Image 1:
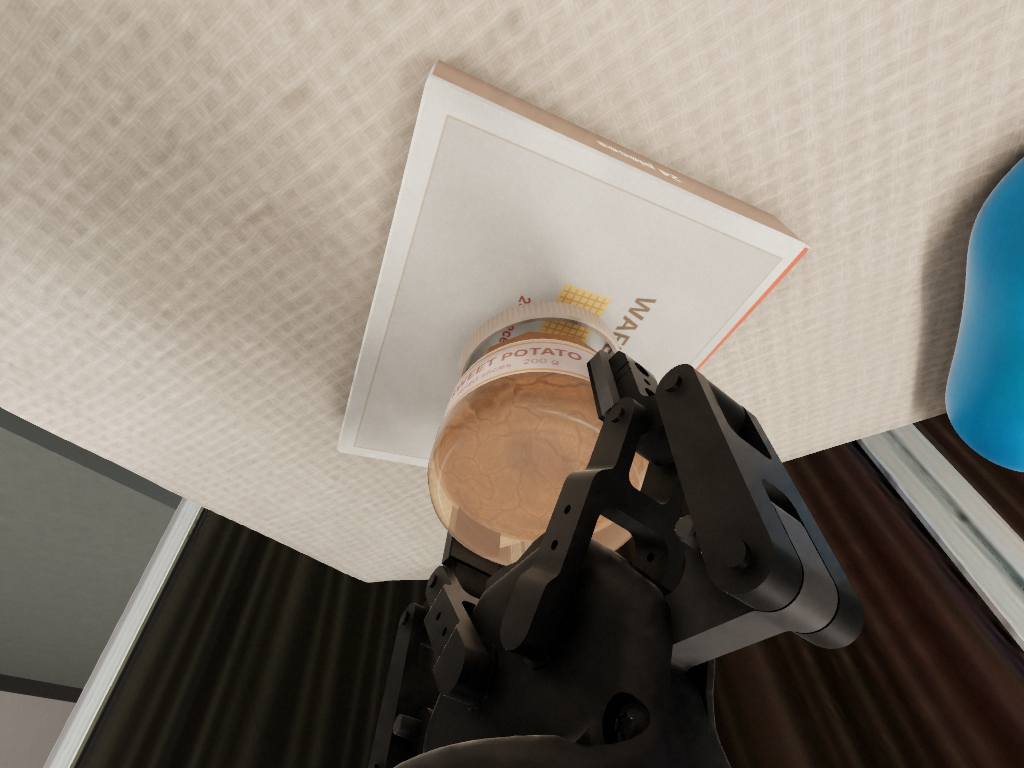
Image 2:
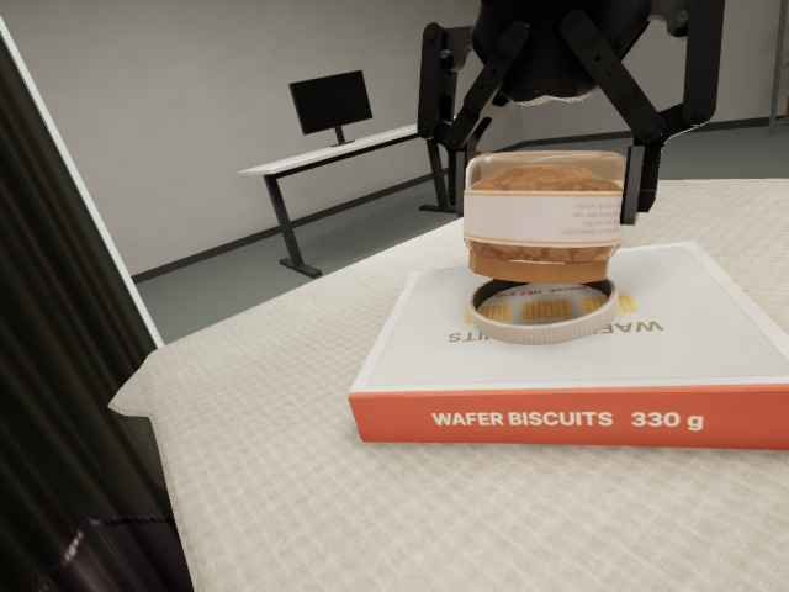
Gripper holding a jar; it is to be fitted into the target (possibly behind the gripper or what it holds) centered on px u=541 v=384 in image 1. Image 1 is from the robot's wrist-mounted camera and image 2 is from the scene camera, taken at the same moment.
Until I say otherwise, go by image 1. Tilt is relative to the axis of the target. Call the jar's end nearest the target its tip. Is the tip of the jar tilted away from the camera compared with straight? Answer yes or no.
yes
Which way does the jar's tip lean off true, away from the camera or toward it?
Away
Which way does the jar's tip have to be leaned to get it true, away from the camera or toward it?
Toward
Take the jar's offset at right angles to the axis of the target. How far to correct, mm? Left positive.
-1.0 mm
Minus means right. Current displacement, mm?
1.0 mm
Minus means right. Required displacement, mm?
-1.0 mm
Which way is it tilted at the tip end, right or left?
right
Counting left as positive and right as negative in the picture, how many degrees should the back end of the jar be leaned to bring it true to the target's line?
-5.6°
